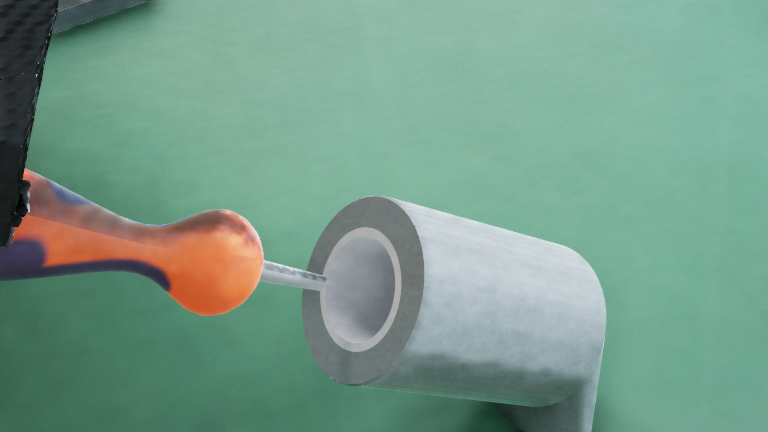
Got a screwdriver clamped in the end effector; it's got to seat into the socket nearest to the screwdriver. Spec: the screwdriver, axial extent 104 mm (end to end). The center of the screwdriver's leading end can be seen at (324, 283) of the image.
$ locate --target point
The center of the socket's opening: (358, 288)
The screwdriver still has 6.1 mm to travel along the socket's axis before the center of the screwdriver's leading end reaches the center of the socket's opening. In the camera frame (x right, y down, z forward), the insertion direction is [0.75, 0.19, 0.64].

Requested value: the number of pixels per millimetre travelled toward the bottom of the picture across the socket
5.1
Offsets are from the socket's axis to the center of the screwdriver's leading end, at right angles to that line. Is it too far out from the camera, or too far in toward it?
Too far out from the camera, 3.1 mm.
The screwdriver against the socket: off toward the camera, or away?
away
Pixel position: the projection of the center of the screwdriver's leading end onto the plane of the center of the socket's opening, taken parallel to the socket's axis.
(348, 288)
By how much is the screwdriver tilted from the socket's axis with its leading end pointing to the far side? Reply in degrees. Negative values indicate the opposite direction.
-1
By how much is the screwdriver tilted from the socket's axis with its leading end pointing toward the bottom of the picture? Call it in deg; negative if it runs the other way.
-1
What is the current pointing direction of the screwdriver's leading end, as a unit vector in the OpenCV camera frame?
[0.76, 0.19, 0.63]
